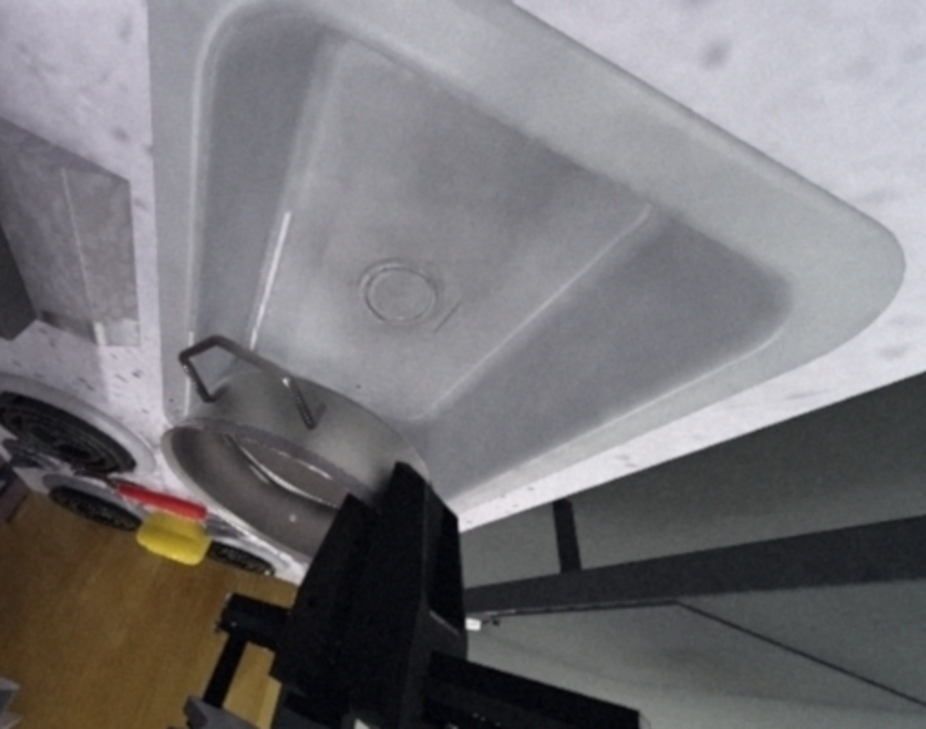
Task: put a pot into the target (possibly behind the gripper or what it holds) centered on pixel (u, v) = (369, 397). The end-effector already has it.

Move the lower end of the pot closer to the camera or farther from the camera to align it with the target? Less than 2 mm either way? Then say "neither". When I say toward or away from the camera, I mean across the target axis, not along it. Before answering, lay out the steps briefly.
Leading end at (316,452), target at (369,397)
Gap along the axis ≈ 28.3 mm
Pushed straight in, it lands at (334,396)
Its miss has a component of 8.2 px farther from the camera
Scale that way ≈ 1.32 px/mm
Offset = 8.2 / 1.32 = 6.2 mm
Final answer: Closer
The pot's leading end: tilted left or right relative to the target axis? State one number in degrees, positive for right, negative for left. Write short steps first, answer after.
Leading end at (316,452)
20 mm back along its center line: (292,498)
If it were straight, that would be at (301,501)
The difference has a component of 9.0 px left
At about 2.75 px/mm, that's 9.0 / 2.75 = 3.3 mm
Its back end leans asin(3.3 / 20) = 9° that way, so its leading end points right
Final answer: 9
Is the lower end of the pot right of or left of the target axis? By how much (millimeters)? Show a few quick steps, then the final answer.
Leading end at (316,452), target at (369,397)
Gap along the axis ≈ 28.3 mm
Pushed straight in, it lands at (334,396)
Its miss has a component of 33.9 px left
Scale that way ≈ 2.29 px/mm
Offset = 33.9 / 2.29 = 14.8 mm
Final answer: Left, 14.8 mm
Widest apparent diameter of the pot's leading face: 239 px
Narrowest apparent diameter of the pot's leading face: 108 px
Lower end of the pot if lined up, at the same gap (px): (354,456)
